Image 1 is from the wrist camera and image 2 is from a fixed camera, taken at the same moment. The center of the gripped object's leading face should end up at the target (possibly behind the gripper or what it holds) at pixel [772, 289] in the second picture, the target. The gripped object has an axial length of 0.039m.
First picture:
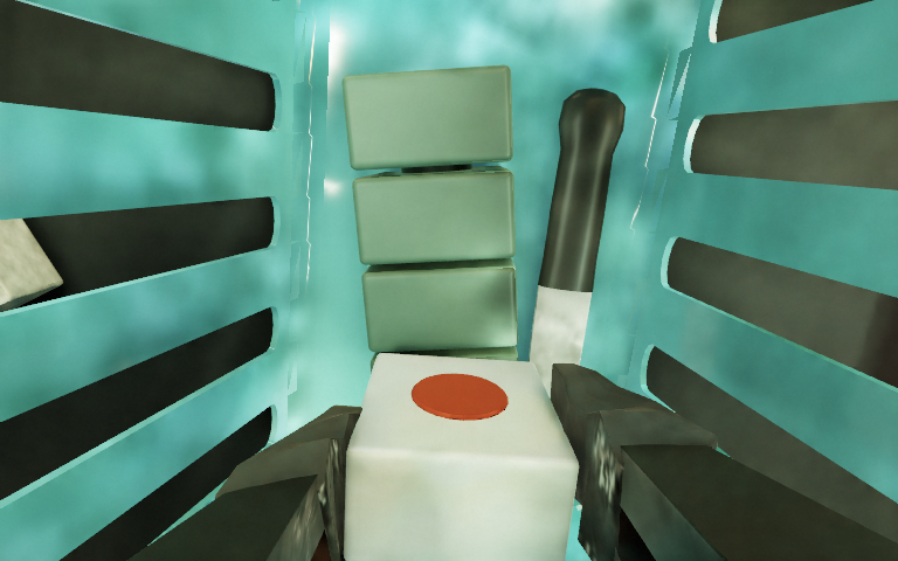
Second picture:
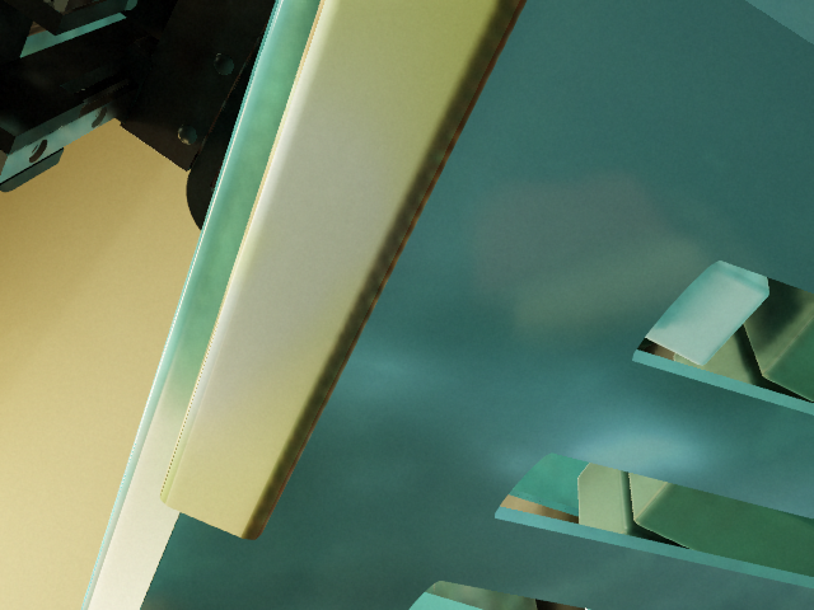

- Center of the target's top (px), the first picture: (445, 395)
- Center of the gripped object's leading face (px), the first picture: (453, 397)
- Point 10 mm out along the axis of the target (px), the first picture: (443, 416)
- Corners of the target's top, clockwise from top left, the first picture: (368, 360), (519, 354), (521, 430), (375, 435)
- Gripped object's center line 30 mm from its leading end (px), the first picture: (457, 478)
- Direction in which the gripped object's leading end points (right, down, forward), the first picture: [-0.02, -0.24, 0.97]
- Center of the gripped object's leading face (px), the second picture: (731, 281)
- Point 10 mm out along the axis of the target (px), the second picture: (727, 267)
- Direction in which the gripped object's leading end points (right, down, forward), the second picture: [0.89, 0.45, 0.04]
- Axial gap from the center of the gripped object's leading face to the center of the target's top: 7 mm
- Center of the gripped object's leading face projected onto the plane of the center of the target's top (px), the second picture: (761, 295)
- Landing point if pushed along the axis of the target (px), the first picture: (453, 384)
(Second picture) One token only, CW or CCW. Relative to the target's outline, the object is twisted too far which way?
CW
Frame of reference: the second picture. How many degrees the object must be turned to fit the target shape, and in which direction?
7° counterclockwise
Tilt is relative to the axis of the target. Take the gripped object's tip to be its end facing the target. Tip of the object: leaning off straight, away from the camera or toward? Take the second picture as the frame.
Toward
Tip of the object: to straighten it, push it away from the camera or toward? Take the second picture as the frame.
Away
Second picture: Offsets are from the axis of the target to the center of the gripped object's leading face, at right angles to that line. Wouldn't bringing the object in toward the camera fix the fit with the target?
Yes
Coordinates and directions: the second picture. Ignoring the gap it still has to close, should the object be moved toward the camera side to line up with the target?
Yes
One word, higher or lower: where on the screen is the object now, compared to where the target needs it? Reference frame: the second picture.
lower
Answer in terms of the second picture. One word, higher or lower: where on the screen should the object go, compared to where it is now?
higher
